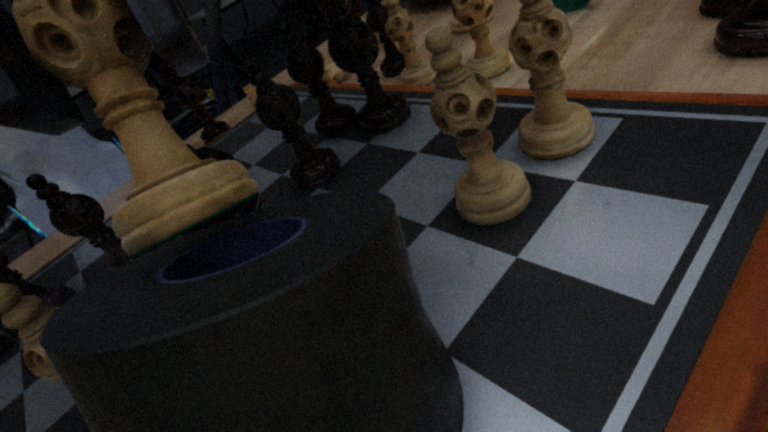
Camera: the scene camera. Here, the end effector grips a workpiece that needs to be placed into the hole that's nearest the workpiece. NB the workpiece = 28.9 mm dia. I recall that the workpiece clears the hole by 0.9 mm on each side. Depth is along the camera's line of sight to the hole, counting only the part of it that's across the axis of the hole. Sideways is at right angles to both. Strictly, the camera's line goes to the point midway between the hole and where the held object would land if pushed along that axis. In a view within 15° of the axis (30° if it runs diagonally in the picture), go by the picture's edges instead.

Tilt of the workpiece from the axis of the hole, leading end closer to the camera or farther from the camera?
Closer
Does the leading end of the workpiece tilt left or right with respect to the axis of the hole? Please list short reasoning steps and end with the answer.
Leading end at [199, 224]
30 mm back along its center line: [121, 94]
If it were straight, that would be at [140, 83]
The difference has a component of 23.2 px left
At about 5.61 px/mm, that's 23.2 / 5.61 = 4.1 mm
Its tail end leans asin(4.1 / 30) = 8° that way, so its leading end points right
Answer: Right
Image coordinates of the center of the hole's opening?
[235, 245]
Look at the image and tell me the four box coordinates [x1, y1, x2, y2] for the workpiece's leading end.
[131, 193, 261, 259]
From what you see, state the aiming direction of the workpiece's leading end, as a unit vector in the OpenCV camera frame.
[0.44, 0.88, 0.19]
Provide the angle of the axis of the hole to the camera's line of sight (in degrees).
77°
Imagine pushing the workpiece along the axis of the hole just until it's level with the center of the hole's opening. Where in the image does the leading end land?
[212, 254]
